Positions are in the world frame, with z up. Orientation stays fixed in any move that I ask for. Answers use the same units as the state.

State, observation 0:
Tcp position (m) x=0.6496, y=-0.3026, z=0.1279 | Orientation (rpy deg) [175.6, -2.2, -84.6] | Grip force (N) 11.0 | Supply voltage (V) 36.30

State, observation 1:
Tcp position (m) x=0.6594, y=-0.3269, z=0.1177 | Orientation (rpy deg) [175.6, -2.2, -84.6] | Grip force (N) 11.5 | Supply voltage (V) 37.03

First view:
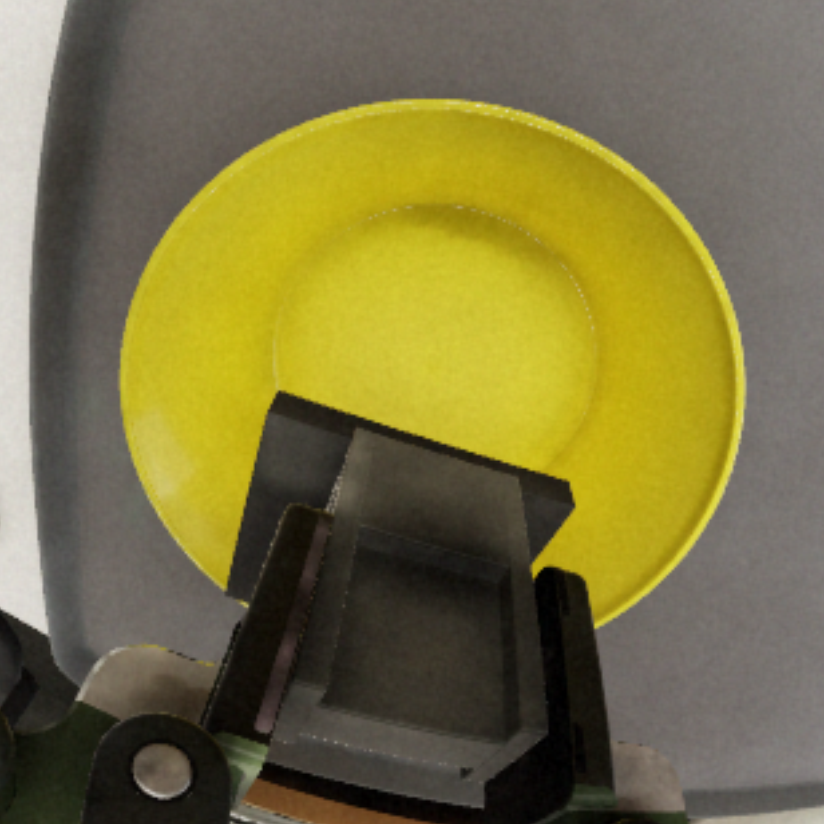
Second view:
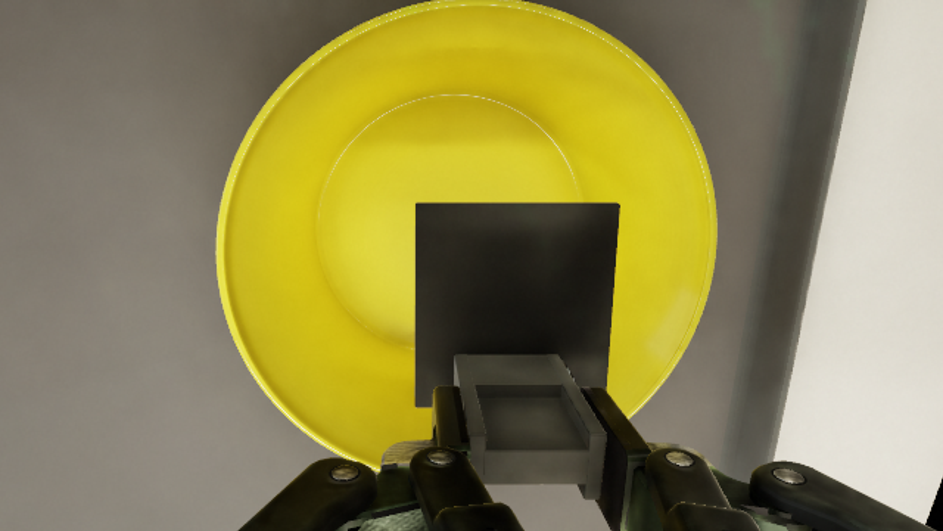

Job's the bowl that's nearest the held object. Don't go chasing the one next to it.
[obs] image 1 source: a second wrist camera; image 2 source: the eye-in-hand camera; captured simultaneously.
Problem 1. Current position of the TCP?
x=0.6594, y=-0.3269, z=0.1177

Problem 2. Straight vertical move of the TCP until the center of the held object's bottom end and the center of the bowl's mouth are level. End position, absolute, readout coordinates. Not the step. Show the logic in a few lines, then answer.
Now at x=0.6594, y=-0.3269, z=0.1177
Move by x=0.0000, y=0.0000, z=-0.0366
x: 0.6594 + 0.0000 = 0.6594
y: -0.3269 + 0.0000 = -0.3269
z: 0.1177 - 0.0366 = 0.0811
Answer: x=0.6594, y=-0.3269, z=0.0811

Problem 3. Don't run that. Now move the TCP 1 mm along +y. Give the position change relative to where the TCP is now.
x=0.0000, y=0.0010, z=0.0000

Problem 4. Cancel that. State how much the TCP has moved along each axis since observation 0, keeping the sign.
x=0.0098, y=-0.0243, z=-0.0102
